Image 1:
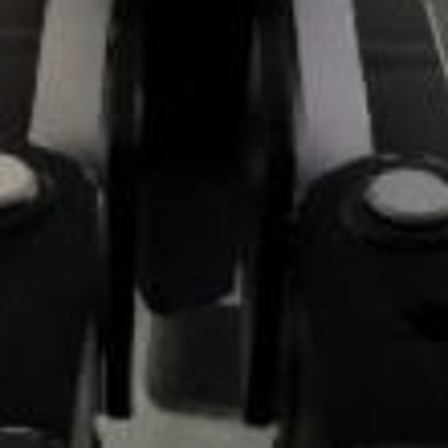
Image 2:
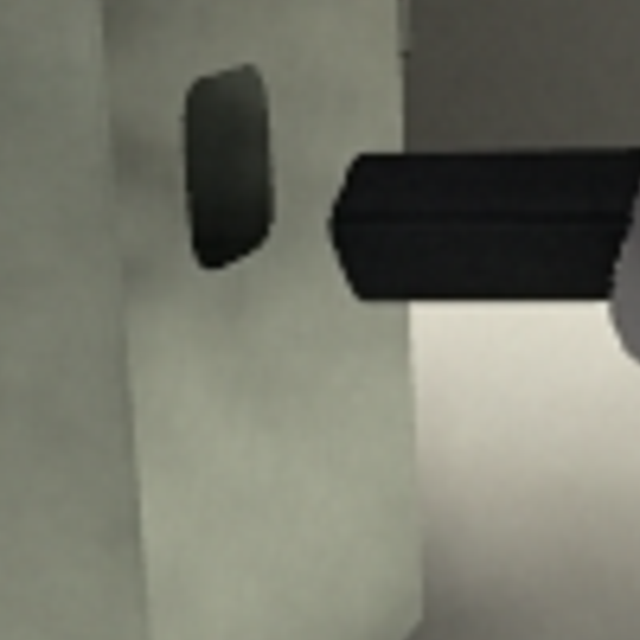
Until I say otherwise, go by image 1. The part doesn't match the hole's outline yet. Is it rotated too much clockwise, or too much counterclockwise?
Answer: It's rotated too much counterclockwise.
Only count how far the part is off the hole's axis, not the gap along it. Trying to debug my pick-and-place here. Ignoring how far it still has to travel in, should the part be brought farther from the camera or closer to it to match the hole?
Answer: Closer
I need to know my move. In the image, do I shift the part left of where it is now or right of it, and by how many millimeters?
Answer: Right of it, 4.6 mm
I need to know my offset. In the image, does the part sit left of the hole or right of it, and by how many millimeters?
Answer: Left of it, 4.6 mm
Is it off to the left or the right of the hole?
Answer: left
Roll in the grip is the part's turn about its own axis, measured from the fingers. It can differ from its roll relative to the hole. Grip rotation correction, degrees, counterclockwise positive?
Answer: -23°
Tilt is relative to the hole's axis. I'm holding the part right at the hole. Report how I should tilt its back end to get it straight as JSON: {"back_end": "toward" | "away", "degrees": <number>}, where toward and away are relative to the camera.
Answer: {"back_end": "away", "degrees": 4}
